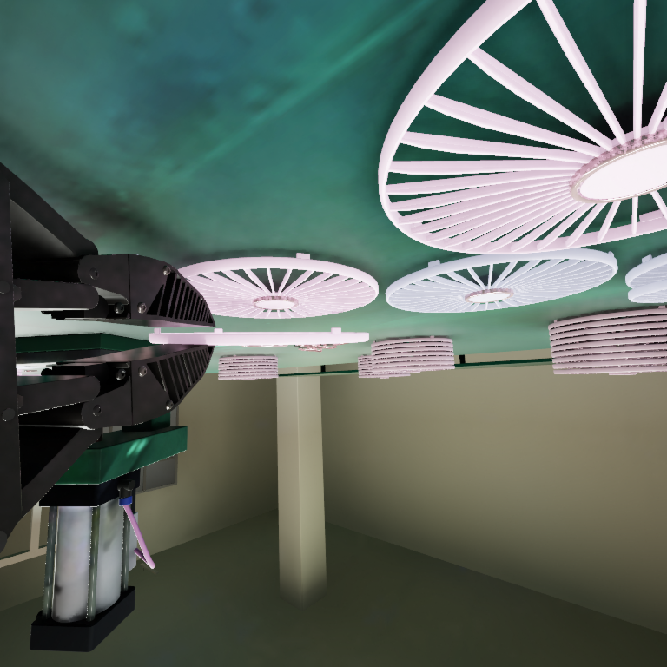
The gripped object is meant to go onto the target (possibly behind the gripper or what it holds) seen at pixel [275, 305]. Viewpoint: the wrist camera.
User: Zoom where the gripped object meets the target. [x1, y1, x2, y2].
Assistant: [110, 210, 390, 490]
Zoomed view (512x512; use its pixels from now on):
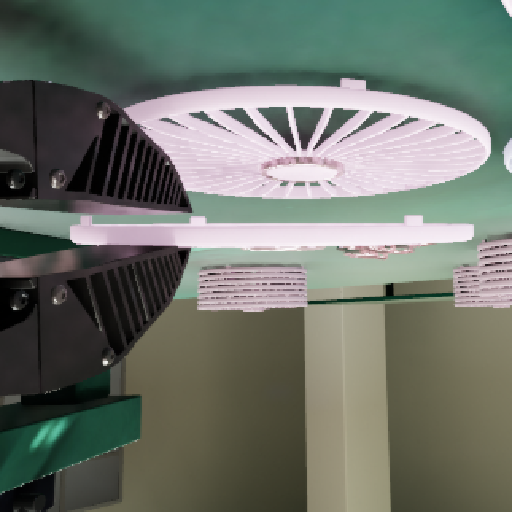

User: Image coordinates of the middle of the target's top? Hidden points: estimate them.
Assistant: (302, 175)

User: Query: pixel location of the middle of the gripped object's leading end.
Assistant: (283, 216)

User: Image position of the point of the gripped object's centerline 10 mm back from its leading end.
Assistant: (283, 243)

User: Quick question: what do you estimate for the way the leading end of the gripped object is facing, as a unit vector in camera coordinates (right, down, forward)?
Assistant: [0.00, -1.00, -0.01]

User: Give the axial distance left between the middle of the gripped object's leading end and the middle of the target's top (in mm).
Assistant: 15 mm

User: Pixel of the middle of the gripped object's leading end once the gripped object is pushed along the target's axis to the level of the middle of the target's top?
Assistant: (283, 176)

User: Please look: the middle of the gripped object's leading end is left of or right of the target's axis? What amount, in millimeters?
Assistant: Left, 7 mm

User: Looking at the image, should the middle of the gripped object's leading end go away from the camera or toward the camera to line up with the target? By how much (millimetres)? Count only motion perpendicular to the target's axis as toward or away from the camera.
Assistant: Unclear from this view: probably between 8 mm toward and 4 mm away. A closer look or another angle would help.

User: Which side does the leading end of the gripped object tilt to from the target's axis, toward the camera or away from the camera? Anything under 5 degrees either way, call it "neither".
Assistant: Toward
